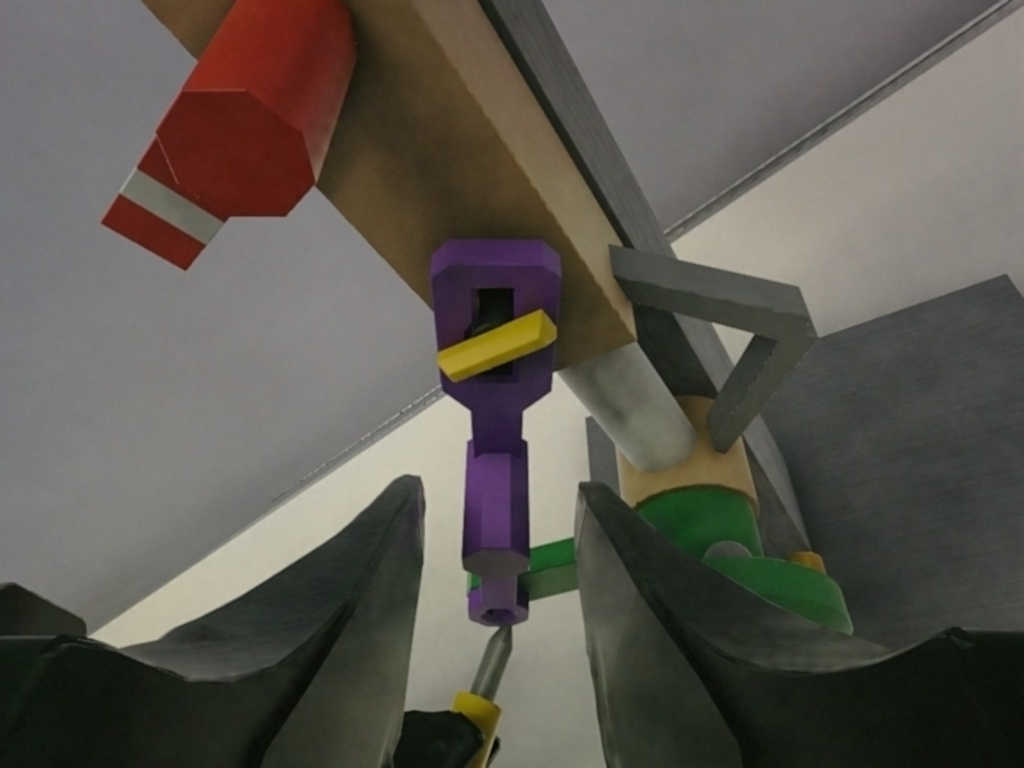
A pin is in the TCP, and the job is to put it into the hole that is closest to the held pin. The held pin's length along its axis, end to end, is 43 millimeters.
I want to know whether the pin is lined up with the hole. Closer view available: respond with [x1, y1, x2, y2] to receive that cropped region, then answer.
[440, 600, 600, 760]
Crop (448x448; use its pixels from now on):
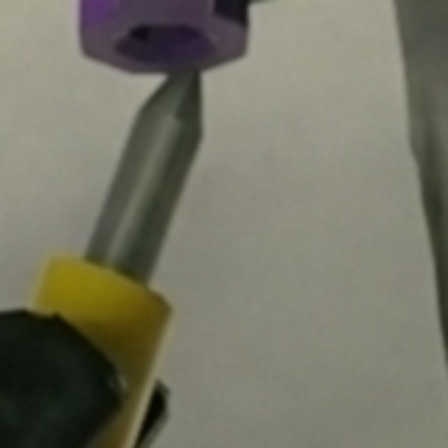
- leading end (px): x=190, y=68
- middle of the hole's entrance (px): x=163, y=43
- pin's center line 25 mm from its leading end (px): x=101, y=312
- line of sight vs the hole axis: 68°
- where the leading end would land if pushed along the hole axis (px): x=190, y=47
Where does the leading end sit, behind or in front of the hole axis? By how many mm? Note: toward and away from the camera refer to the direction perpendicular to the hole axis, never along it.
behind, 1.2 mm
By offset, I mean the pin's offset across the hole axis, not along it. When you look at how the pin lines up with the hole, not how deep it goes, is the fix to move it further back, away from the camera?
No
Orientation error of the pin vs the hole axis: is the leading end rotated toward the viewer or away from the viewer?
toward
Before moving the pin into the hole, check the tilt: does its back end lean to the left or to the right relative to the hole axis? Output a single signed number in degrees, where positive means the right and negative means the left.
-21
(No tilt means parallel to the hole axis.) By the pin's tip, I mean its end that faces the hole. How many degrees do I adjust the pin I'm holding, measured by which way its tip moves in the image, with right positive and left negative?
-21°
